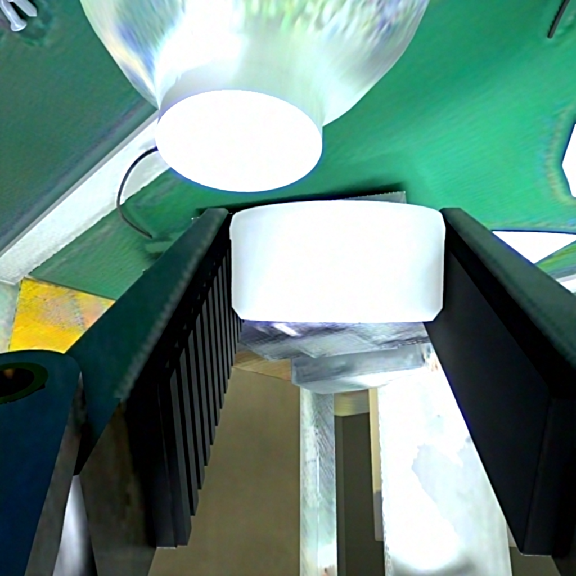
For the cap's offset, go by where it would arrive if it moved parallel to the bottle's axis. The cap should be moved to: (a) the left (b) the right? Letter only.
a
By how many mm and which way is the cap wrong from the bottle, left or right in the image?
17.1 mm right
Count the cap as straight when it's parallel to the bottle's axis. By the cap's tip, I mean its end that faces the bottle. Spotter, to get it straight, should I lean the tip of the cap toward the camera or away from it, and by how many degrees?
Away from the camera, 21°
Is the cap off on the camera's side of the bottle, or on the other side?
the camera's side
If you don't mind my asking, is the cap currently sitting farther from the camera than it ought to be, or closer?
closer
